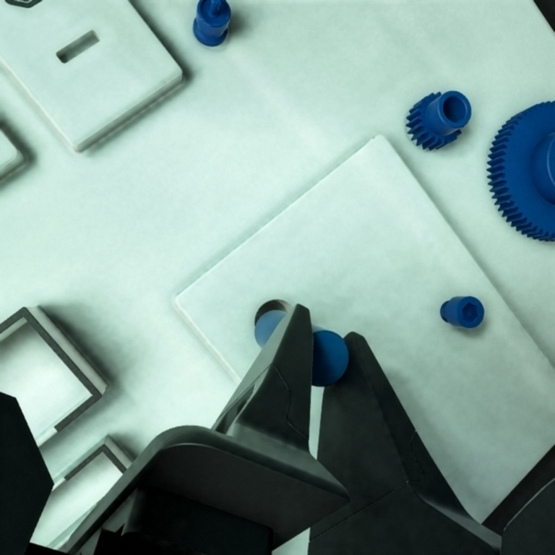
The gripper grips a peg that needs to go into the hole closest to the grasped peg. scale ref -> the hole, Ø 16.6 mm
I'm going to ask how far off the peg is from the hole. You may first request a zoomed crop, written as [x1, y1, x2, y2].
[220, 270, 350, 400]
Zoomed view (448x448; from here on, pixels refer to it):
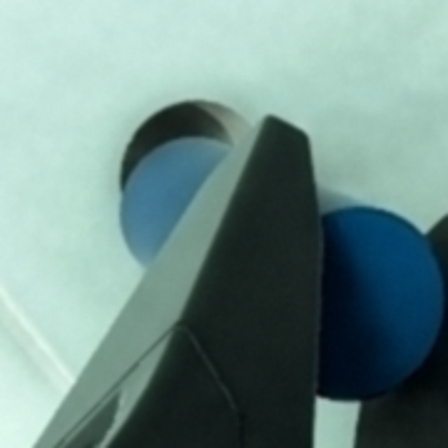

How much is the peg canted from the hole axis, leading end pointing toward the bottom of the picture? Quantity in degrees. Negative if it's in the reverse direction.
-5

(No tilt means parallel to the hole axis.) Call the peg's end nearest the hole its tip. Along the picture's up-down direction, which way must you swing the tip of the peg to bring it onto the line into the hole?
Downward

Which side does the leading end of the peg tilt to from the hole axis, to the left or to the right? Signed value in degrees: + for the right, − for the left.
-3

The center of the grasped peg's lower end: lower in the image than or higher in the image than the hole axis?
lower

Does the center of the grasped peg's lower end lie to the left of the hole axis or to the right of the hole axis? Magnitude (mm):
left, 1.8 mm

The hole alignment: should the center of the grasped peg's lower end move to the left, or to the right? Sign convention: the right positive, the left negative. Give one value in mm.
1.8

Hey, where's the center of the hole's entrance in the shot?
(197, 178)

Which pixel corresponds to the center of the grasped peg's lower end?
(190, 210)

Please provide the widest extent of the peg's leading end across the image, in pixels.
148 px

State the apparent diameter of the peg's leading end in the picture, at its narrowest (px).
140 px

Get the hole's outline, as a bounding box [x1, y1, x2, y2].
[122, 102, 270, 255]

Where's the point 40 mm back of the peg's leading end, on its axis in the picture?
(319, 283)

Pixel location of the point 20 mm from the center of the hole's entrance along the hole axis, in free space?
(244, 187)

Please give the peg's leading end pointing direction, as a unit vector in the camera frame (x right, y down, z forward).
[-0.28, -0.05, 0.96]

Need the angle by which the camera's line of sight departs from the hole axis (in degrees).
14°

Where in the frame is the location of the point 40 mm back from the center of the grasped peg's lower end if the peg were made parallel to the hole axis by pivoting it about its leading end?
(299, 240)

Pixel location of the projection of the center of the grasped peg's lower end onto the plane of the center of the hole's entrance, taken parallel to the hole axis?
(181, 207)

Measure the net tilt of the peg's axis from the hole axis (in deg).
6°
